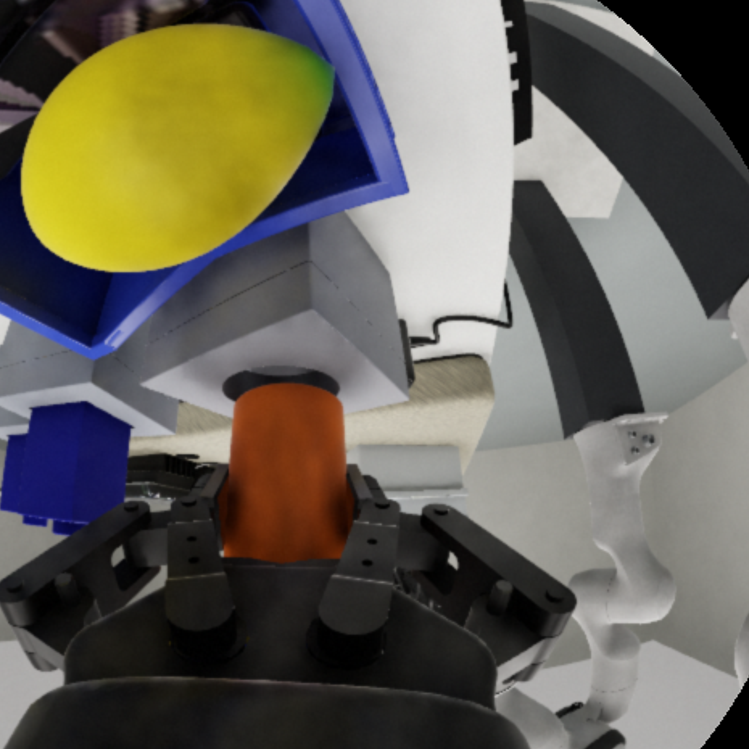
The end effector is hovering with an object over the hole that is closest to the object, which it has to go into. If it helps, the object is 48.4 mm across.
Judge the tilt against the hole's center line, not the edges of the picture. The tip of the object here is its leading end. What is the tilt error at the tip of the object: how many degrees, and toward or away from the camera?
8.1° away from the camera

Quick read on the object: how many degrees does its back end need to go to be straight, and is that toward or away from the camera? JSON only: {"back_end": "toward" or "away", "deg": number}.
{"back_end": "away", "deg": 8.1}

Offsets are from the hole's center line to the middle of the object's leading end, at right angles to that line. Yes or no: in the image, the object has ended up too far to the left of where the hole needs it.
No

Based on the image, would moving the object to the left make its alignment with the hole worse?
No
